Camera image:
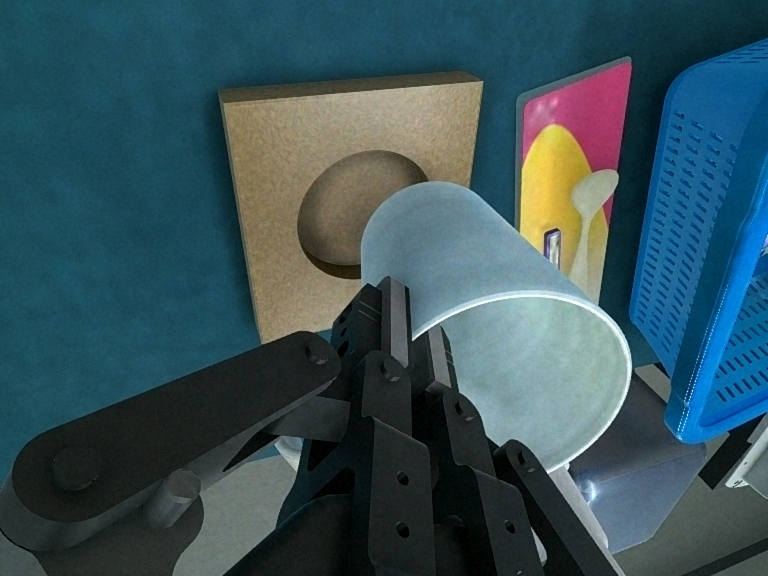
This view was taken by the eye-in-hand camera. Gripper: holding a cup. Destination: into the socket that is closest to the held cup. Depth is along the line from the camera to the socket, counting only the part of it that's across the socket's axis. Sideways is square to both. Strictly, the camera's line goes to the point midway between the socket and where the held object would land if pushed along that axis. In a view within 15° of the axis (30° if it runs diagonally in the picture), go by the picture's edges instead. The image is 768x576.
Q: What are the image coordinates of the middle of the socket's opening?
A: (368, 219)
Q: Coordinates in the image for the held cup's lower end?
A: (428, 245)
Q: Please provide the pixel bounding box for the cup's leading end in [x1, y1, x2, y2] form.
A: [361, 180, 494, 301]
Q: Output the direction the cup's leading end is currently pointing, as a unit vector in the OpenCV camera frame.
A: [-0.13, -0.53, 0.84]
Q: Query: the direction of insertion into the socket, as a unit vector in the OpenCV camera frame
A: [-0.35, -0.57, 0.75]
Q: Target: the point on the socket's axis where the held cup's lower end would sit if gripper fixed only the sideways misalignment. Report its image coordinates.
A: (390, 251)
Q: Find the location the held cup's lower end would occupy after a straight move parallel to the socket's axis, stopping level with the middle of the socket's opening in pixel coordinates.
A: (403, 214)
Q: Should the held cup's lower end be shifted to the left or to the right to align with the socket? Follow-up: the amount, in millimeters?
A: 15.3 mm left
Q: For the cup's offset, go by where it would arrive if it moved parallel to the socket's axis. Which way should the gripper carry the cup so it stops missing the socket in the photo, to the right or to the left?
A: It should carry it to the left.
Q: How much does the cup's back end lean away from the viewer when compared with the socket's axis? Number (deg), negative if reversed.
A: -11
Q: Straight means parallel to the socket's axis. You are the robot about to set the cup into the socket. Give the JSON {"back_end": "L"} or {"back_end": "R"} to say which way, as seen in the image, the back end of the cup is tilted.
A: {"back_end": "L"}
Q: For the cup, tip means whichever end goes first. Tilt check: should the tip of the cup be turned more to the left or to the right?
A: left
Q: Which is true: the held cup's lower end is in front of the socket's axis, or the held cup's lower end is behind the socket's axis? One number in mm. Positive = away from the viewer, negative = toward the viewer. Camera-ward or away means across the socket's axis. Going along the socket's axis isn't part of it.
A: 10.9
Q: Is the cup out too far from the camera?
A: Yes
